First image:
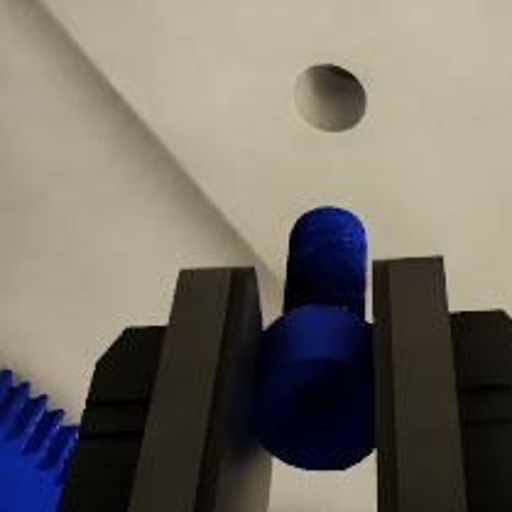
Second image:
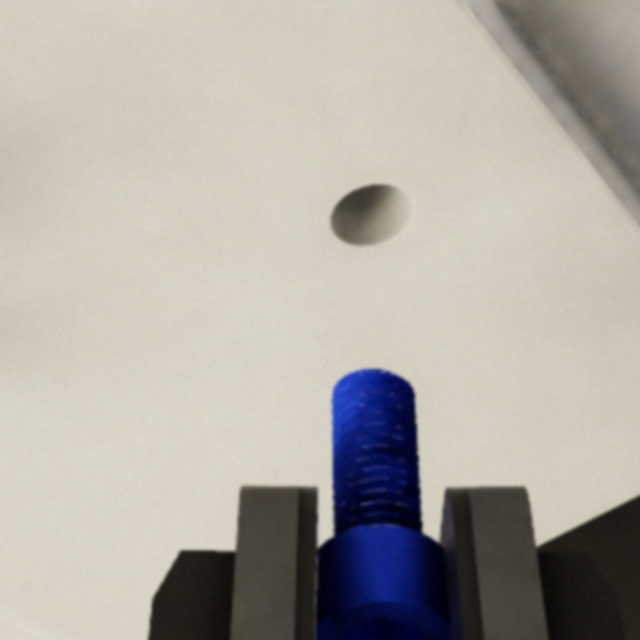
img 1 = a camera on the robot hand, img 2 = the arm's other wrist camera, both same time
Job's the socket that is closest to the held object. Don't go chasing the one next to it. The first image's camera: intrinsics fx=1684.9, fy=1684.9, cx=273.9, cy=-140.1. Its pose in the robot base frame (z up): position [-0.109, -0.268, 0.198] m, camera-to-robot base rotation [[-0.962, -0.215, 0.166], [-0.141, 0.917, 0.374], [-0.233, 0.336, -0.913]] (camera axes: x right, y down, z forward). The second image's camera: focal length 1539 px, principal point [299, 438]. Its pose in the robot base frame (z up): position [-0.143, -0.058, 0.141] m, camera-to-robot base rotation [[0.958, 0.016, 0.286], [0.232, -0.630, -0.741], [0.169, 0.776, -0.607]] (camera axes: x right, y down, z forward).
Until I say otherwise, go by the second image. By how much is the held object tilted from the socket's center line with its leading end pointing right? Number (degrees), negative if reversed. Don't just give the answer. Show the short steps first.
Leading end at [373, 393]
20 mm back along its center line: [379, 562]
If it were straight, that would be at [417, 562]
The difference has a component of 36.2 px left
At about 11.12 px/mm, that's 36.2 / 11.12 = 3.3 mm
Its rear end leans asin(3.3 / 20) = 9° that way, so its leading end points right
Answer: +9

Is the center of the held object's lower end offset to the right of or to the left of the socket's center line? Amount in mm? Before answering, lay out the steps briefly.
Leading end at [373, 393], socket at [371, 216]
Gap along the axis ≈ 26.9 mm
Pushed straight in, it lands at [324, 206]
Its miss has a component of 43.2 px left
Scale that way ≈ 9.16 px/mm
Offset = 43.2 / 9.16 = 4.7 mm
Answer: 4.7 mm left

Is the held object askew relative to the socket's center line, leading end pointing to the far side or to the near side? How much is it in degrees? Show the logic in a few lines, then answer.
If it were straight, the held object would be seen about 52° from end-on
It's seen about 49° from end-on
Its rear end leans 52 - 49 = 3° to the near side, so its leading end points to the far side
Answer: 3° to the far side

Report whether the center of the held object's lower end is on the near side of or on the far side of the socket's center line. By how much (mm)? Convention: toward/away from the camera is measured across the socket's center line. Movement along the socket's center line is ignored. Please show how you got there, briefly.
The second image: leading end at [373, 393], socket at [371, 216]
The first image: leading end at [328, 239], socket at [328, 99]
Let g be the gap along the axis, d the offset away from the second image's camera, and s the offset to the right in the second image
s ≈ -4.7 mm
In the second image it looks 16.6 mm out along the axis: 0.71 g + 0.7 d + 0.01 s = 16.6
In the first image it looks 13.4 mm out along the axis: 0.5 g - 0.68 d + 0.53 s = 13.4
Solving: g = 26.9 mm, d = -3.6 mm
Answer: 3.6 mm to the near side
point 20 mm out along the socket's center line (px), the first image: [291, 183]
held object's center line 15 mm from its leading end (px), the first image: [323, 325]
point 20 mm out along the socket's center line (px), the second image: [410, 351]
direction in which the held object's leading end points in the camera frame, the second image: [0.00, -0.77, 0.63]
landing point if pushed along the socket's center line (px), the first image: [373, 118]

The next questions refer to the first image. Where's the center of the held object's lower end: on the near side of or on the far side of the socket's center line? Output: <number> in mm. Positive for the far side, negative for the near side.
0.0
